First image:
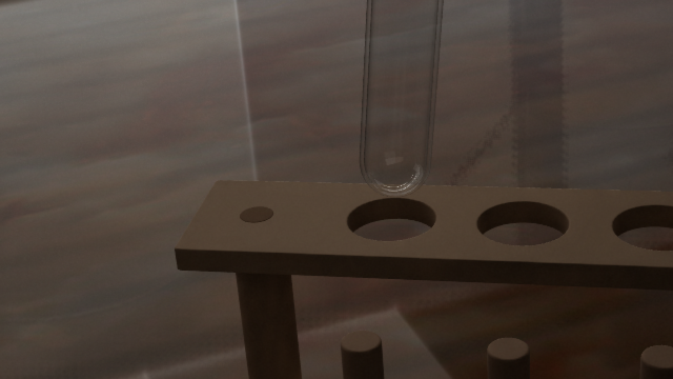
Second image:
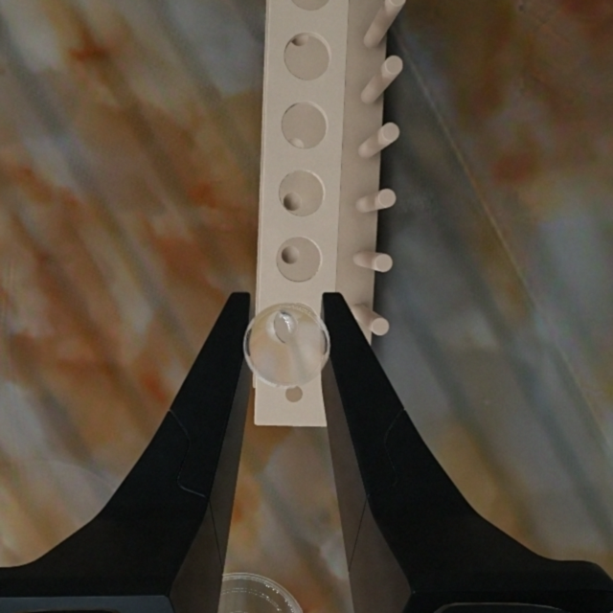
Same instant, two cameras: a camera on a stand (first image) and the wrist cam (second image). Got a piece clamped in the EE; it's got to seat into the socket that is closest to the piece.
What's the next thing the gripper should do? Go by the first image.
Swing the piece's back end 6 deg left, pivoting on its leading end. Shift the piece 6 mm toward the camera. Then guide it straight in.
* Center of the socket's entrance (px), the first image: (391, 218)
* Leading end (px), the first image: (393, 193)
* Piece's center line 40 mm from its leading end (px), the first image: (403, 23)
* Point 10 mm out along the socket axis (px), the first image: (389, 178)
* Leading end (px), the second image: (282, 326)
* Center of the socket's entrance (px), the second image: (296, 324)
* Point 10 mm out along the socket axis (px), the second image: (298, 327)
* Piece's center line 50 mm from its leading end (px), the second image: (282, 329)
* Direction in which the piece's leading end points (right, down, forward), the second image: [-0.04, 0.01, 1.00]
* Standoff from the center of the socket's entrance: 3 mm
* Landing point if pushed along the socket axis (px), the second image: (281, 325)
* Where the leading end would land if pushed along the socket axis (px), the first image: (394, 204)
